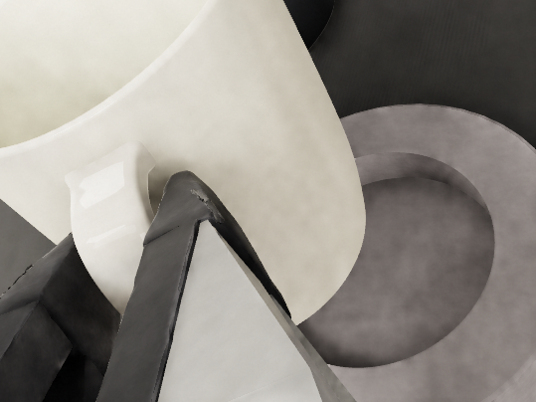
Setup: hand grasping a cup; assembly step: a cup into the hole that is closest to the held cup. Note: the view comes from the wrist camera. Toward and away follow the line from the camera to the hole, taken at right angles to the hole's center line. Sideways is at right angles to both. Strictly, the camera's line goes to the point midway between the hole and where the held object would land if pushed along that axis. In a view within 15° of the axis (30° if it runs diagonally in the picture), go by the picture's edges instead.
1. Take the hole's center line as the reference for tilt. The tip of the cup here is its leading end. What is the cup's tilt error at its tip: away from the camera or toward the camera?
The tip is off by 5° toward the camera.
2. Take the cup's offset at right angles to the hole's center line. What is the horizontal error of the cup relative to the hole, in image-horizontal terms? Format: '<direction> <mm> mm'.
left 22.3 mm
